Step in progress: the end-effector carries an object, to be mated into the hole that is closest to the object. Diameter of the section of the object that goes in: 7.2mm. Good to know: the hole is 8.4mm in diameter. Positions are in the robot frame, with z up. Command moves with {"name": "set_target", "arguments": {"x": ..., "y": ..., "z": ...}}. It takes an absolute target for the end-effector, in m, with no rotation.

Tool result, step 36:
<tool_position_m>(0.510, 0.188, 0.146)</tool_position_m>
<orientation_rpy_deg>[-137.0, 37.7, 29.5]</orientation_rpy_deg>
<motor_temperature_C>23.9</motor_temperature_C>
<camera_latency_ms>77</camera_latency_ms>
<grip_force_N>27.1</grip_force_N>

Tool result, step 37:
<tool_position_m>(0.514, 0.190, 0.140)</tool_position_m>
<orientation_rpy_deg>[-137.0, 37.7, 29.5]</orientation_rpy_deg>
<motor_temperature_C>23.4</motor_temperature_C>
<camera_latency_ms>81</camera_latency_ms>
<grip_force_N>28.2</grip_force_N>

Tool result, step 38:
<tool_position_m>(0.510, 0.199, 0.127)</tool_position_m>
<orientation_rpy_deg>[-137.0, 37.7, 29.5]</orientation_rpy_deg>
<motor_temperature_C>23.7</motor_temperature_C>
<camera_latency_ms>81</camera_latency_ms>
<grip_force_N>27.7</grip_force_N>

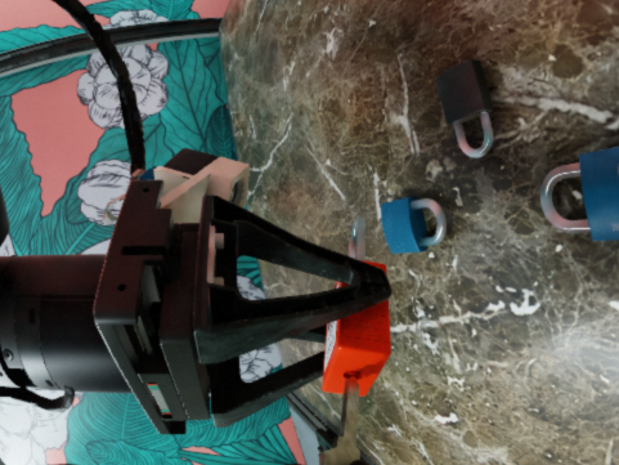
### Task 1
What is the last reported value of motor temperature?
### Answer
23.7 C

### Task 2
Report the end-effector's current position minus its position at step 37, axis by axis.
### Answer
(-0.004, 0.009, -0.013)

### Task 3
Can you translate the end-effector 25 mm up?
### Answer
{"name": "set_target", "arguments": {"x": 0.510, "y": 0.199, "z": 0.152}}
